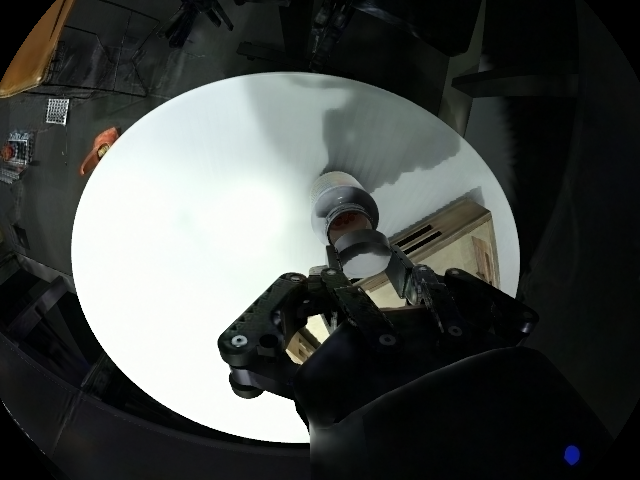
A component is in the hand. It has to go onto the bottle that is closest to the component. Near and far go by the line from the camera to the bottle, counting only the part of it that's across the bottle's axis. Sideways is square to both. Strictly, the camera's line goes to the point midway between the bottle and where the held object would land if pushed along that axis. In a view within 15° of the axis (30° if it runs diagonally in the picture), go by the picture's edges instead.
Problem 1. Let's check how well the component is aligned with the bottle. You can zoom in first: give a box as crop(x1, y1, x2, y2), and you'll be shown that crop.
crop(290, 180, 410, 300)
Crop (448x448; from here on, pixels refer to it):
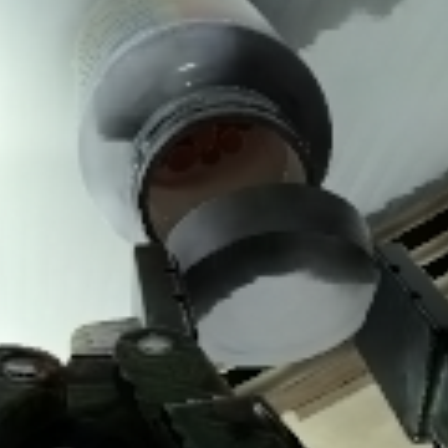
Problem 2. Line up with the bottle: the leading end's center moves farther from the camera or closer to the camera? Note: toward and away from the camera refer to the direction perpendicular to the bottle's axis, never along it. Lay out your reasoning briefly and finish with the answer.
Leading end at (265, 258), bottle at (228, 198)
Gap along the axis ≈ 9.6 mm
Pushed straight on, it lands at (255, 235)
Its miss has a component of 44.3 px farther from the camera
Scale that way ≈ 4.56 px/mm
Offset = 44.3 / 4.56 = 9.7 mm
=> Closer
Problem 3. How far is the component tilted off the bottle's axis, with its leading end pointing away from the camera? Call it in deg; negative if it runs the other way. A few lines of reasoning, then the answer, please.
If it were straight, the component would be seen about 31° from end-on
It's seen about 50° from end-on
Its back end leans 50 - 31 = 19° farther from the camera, so its leading end points closer to the camera
=> -19
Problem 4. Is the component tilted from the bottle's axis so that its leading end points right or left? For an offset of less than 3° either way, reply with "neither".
Right
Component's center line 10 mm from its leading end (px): (274, 300)
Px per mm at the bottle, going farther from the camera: 4.7
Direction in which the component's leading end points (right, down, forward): [-0.04, -0.72, 0.69]
